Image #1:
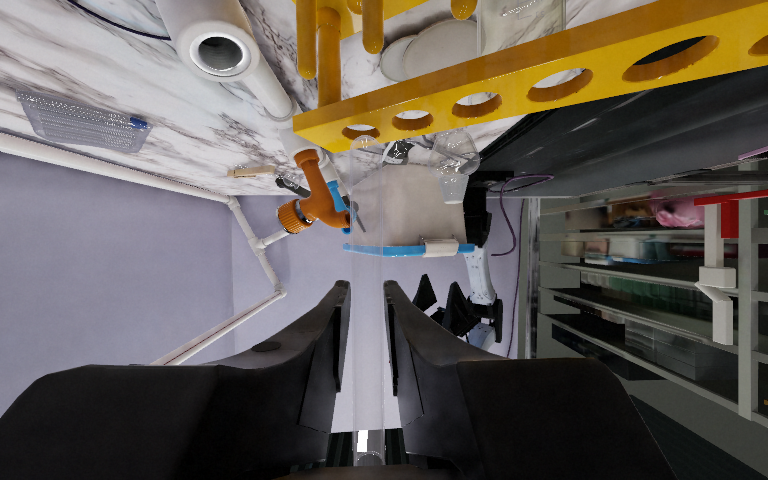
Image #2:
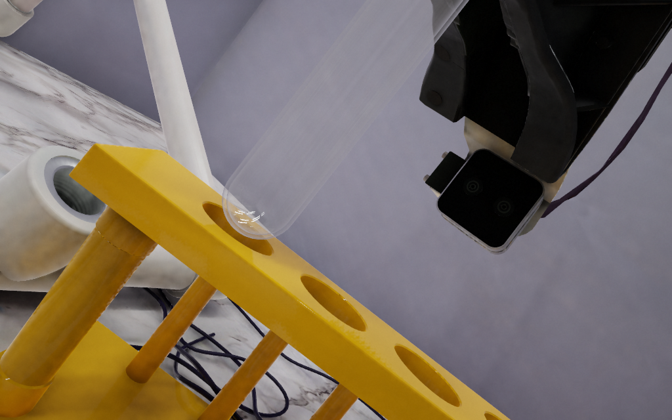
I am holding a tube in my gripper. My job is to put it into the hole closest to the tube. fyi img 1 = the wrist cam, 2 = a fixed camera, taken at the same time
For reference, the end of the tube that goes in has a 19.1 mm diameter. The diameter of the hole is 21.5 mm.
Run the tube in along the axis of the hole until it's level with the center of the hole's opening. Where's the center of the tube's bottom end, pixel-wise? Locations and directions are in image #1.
(365, 136)
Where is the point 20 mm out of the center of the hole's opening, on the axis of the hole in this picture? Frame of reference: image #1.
(361, 167)
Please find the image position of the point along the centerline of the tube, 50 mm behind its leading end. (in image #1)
(366, 219)
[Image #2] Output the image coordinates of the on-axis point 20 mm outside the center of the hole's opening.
(285, 168)
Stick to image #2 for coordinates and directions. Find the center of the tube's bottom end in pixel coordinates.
(238, 230)
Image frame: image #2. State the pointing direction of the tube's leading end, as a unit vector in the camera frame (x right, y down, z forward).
[-0.62, 0.78, 0.07]
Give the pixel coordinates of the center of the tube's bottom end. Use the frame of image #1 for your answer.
(365, 136)
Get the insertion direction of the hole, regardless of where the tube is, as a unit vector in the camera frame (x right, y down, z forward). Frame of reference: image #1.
[-0.01, -1.00, -0.01]
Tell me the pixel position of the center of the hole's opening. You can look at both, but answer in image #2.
(238, 228)
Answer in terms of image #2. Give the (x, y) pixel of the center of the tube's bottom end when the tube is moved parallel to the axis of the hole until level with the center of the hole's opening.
(237, 232)
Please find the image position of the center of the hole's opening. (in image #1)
(360, 133)
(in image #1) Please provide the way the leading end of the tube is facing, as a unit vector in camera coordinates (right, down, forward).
[-0.01, -1.00, 0.00]
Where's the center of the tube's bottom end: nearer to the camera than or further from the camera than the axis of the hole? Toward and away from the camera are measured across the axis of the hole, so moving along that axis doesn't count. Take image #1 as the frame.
further
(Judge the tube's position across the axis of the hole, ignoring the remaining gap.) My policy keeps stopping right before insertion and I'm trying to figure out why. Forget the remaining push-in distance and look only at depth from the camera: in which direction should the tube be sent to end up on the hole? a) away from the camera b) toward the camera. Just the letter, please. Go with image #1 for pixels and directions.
b
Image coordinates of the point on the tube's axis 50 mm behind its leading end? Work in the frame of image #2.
(360, 73)
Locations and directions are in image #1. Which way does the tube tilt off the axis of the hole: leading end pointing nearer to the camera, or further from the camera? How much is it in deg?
0°
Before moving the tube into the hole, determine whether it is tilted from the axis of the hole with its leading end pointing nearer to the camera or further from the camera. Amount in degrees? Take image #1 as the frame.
0°
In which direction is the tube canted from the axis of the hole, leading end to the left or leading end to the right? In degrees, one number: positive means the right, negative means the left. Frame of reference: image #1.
0
